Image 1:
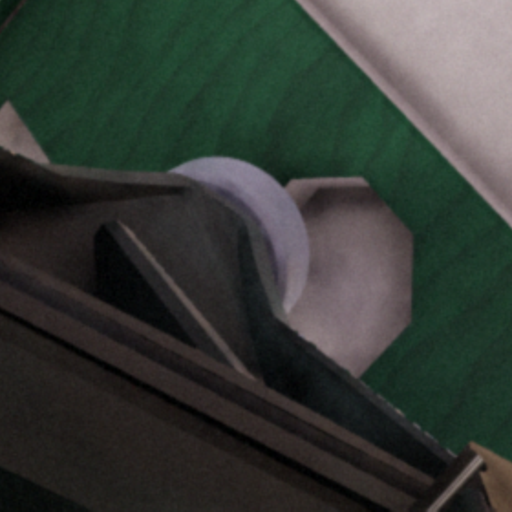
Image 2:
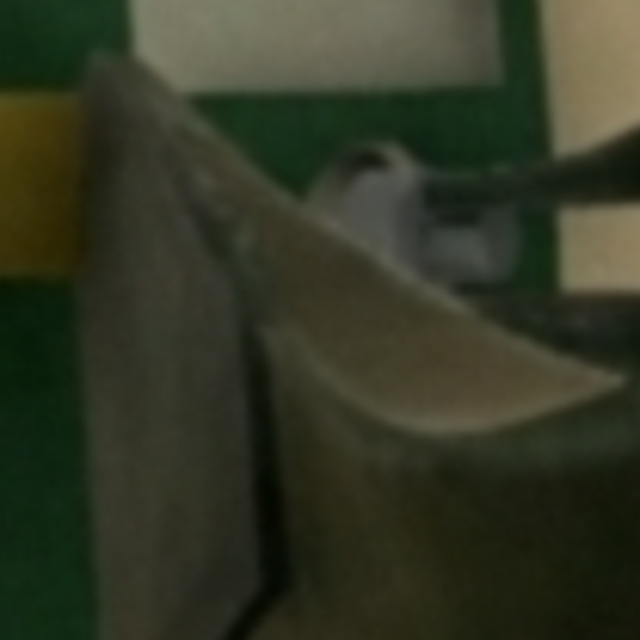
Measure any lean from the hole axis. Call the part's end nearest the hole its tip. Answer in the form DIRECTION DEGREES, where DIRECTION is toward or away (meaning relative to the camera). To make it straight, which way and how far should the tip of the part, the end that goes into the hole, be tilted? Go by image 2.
away 24.4
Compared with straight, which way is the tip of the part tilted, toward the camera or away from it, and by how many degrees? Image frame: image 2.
Toward the camera, 24.4°
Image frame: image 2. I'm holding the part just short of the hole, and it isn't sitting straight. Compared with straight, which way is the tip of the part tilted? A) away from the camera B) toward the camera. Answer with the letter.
B
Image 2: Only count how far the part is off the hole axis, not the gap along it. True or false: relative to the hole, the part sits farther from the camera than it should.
False
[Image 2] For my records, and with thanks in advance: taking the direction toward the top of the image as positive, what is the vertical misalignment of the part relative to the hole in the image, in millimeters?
-3.8 mm
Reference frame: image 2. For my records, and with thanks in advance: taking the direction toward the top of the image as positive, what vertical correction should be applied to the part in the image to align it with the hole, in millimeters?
+3.8 mm
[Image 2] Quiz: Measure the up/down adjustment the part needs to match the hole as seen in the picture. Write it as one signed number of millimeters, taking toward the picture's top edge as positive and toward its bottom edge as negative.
+3.8 mm
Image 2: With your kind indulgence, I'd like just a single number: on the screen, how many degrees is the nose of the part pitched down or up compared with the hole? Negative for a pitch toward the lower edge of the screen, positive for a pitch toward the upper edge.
+5.6°
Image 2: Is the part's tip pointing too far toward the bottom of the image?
No
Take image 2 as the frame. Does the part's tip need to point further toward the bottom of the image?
Yes
